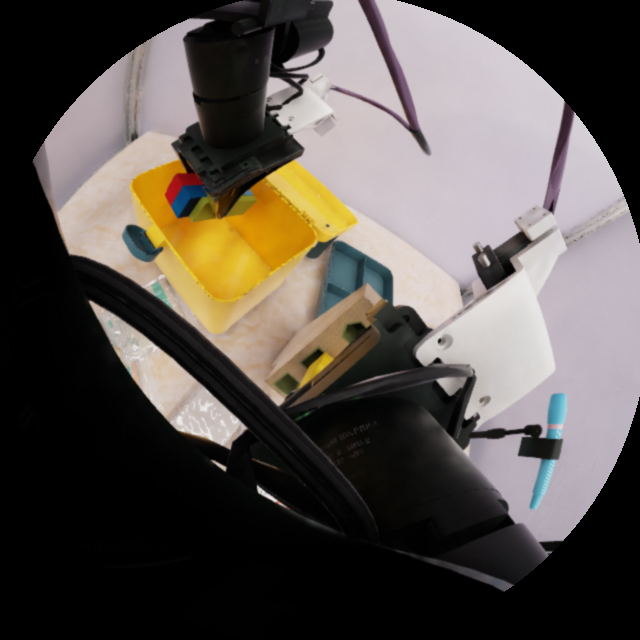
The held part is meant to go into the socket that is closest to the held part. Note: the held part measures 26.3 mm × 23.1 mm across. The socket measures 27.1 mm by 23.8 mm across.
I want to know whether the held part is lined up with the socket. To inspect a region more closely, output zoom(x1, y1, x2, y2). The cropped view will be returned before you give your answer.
zoom(280, 320, 380, 420)
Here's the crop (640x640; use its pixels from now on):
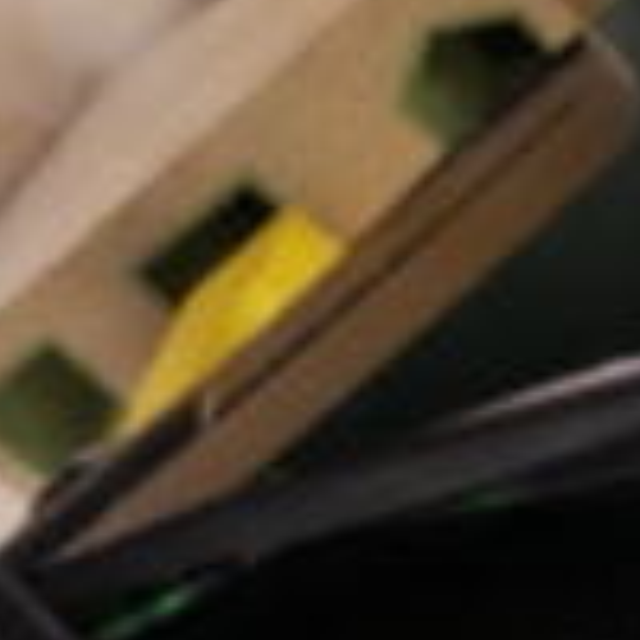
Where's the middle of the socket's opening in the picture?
(246, 281)
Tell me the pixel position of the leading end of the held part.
(294, 299)
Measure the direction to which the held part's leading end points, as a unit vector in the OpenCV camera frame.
[0.25, -0.40, 0.88]
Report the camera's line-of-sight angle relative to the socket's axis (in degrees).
39.4
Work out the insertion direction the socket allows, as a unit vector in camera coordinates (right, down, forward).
[0.26, -0.42, 0.87]
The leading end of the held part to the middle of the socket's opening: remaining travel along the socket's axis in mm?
0.5 mm
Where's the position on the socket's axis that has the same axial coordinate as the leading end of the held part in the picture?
(245, 282)
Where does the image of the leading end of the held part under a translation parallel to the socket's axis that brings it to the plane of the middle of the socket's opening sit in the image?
(294, 297)
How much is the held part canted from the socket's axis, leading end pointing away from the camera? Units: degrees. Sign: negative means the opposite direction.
1.4
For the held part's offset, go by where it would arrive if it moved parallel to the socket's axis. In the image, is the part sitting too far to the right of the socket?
Yes
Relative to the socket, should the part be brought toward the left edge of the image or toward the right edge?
It should be brought toward the left edge.
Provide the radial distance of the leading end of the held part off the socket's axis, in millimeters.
7.8
